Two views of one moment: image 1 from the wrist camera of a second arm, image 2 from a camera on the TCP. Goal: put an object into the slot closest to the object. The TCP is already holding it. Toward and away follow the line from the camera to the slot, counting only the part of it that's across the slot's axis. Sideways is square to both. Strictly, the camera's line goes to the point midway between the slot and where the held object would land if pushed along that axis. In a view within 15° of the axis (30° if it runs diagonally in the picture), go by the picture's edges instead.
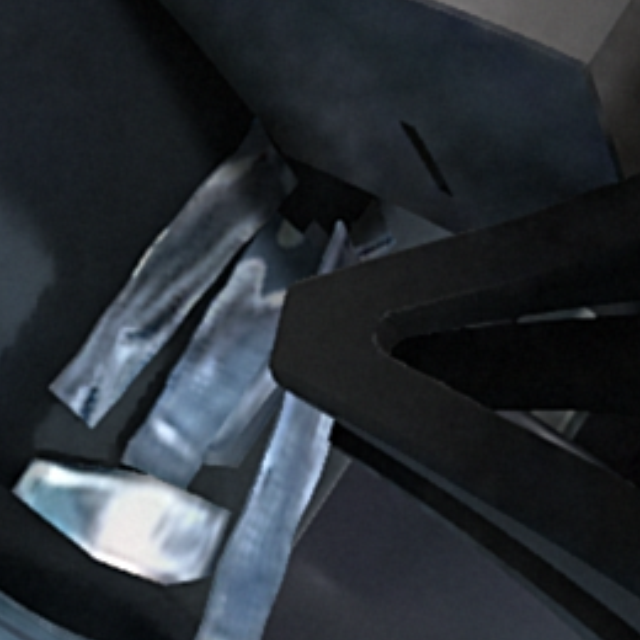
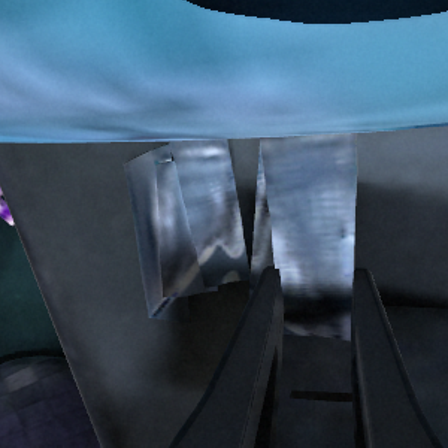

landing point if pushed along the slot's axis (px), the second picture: (318, 390)
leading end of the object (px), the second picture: (317, 337)
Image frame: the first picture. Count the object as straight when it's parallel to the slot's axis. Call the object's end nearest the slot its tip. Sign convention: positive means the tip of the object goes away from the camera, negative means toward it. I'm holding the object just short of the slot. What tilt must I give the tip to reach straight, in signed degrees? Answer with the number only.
-9
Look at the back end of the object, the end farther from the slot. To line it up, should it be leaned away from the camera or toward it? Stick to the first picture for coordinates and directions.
Away
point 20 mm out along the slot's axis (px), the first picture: (357, 263)
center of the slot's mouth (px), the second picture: (325, 396)
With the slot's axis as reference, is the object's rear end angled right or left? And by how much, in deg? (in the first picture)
right, 14°
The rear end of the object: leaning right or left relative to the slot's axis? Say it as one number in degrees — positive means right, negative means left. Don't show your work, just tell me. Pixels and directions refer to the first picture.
14
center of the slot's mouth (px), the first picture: (427, 159)
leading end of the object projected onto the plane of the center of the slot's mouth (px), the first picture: (421, 161)
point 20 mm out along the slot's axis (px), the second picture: (324, 335)
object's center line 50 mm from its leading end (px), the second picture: (310, 188)
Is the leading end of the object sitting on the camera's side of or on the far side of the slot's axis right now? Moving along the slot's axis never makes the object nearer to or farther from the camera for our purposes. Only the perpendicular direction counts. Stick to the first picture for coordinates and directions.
far side
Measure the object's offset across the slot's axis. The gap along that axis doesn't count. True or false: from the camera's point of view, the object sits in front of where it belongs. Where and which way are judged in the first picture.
False
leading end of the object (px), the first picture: (359, 252)
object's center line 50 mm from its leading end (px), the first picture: (255, 570)
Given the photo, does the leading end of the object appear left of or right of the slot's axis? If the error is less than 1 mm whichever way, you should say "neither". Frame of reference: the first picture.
neither
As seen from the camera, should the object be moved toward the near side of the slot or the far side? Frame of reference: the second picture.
near
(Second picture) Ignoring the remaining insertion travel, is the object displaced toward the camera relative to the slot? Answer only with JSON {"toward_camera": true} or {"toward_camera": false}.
{"toward_camera": false}
